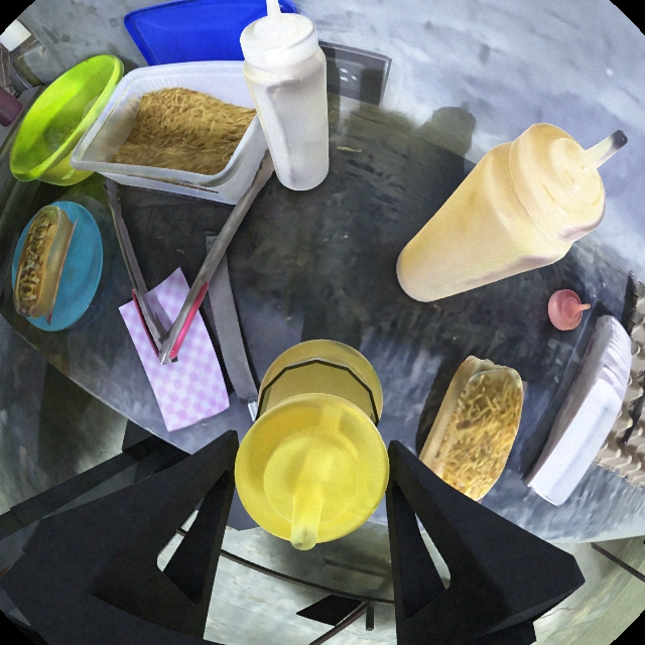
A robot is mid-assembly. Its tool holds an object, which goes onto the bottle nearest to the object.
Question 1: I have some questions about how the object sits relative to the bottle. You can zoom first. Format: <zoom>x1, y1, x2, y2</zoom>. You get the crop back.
<zoom>140, 300, 470, 630</zoom>
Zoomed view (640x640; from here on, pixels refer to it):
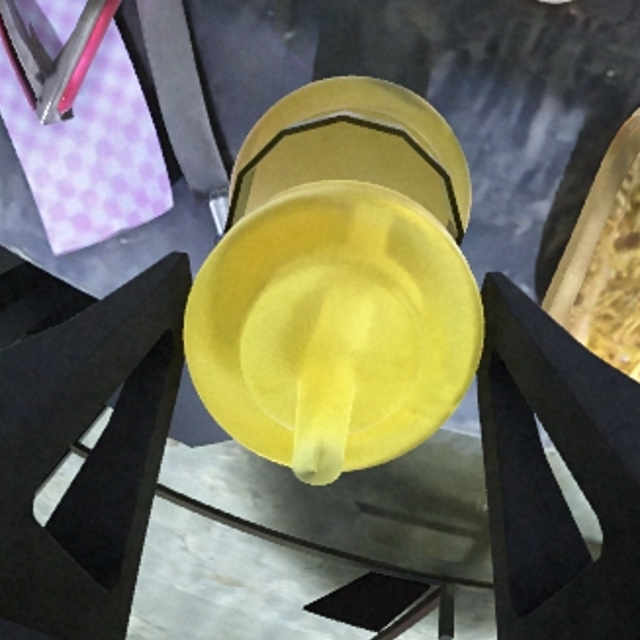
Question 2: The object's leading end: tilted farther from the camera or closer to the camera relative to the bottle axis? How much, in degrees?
farther, 4 deg
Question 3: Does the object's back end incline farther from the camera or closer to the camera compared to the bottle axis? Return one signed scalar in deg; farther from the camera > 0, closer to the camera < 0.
-4
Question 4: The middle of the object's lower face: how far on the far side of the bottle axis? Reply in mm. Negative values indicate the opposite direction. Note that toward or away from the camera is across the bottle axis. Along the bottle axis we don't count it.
15
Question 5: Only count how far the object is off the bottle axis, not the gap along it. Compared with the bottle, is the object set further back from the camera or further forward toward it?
Further back
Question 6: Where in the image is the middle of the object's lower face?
[335, 317]
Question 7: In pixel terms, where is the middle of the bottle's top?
[343, 235]
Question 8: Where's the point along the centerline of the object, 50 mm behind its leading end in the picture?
[320, 452]
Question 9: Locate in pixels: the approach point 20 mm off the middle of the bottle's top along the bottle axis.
[338, 265]
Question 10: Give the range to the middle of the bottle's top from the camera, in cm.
12.2 cm
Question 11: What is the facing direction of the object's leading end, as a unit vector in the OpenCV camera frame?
[0.00, 0.13, 0.99]
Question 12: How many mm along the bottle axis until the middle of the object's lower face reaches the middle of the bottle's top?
10 mm
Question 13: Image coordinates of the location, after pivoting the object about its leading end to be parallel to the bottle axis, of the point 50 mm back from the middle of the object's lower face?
[310, 474]
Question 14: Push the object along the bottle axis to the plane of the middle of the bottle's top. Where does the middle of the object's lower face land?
[337, 299]
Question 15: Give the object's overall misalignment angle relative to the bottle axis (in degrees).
4 deg
